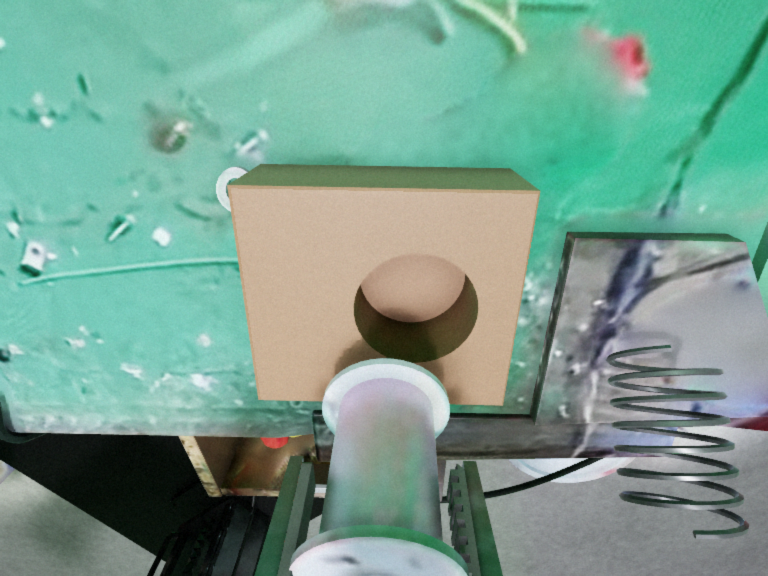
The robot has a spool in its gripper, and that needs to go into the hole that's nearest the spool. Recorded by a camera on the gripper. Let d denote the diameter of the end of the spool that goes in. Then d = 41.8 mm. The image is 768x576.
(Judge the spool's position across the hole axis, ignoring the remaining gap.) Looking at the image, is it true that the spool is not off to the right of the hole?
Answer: Yes

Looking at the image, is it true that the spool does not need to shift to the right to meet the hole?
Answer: No

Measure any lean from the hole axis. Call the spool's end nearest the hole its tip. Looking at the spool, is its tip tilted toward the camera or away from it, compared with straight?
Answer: toward

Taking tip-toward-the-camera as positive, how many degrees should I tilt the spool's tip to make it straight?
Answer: -5 degrees

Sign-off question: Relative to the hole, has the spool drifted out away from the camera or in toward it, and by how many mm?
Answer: Out away from the camera, 25.1 mm
